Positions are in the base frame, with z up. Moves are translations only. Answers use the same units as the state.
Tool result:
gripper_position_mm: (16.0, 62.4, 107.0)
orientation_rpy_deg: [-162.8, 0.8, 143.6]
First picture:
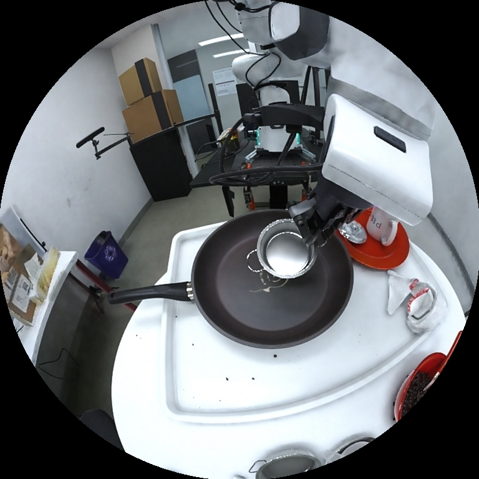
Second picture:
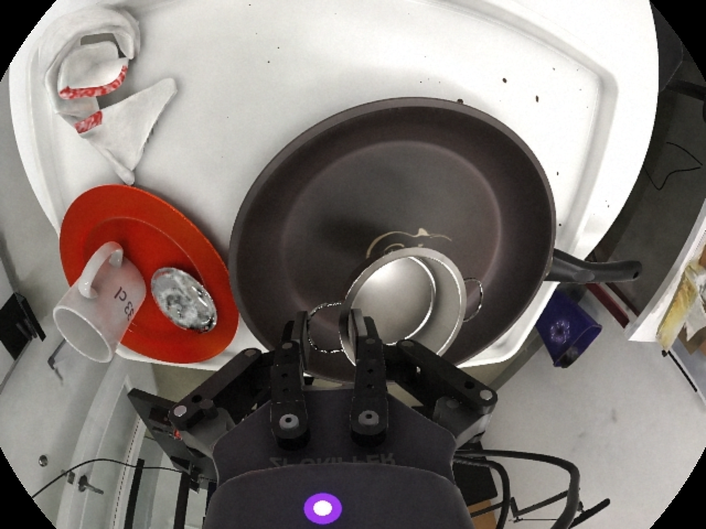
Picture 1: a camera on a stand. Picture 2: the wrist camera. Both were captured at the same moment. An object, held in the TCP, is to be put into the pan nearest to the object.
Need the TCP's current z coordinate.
107.0
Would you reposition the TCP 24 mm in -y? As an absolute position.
(16.0, 38.4, 107.0)
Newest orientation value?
[-162.8, 0.8, 143.6]
